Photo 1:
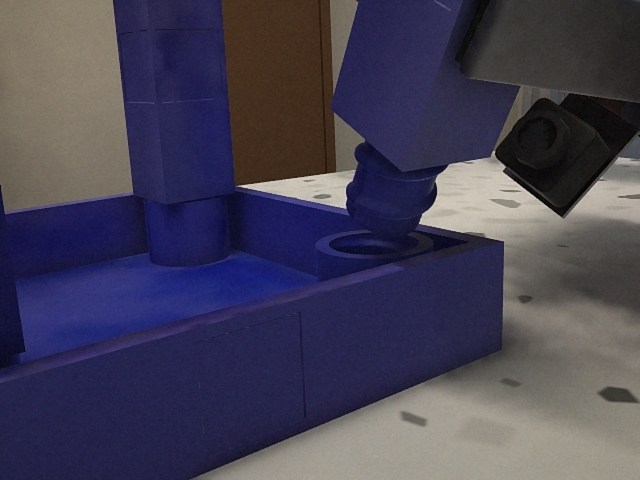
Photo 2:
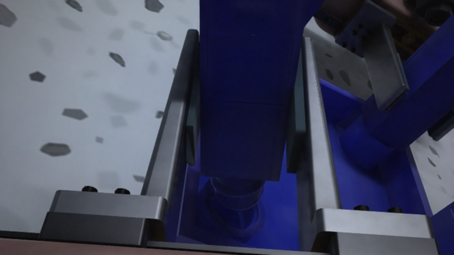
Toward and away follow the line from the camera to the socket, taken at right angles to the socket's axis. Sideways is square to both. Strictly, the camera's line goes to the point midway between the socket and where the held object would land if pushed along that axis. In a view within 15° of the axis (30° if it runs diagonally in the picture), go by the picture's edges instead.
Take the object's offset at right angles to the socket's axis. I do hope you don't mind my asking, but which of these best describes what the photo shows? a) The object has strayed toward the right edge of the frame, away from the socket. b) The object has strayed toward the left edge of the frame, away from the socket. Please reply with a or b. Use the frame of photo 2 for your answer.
b
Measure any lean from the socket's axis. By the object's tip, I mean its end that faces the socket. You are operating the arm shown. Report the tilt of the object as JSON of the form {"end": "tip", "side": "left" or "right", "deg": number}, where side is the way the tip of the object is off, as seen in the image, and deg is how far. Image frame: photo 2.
{"end": "tip", "side": "right", "deg": 23}
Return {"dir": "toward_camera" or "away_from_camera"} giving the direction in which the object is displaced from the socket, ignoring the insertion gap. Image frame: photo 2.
{"dir": "toward_camera"}
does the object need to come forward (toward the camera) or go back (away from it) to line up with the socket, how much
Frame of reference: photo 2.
back, 1.9 mm
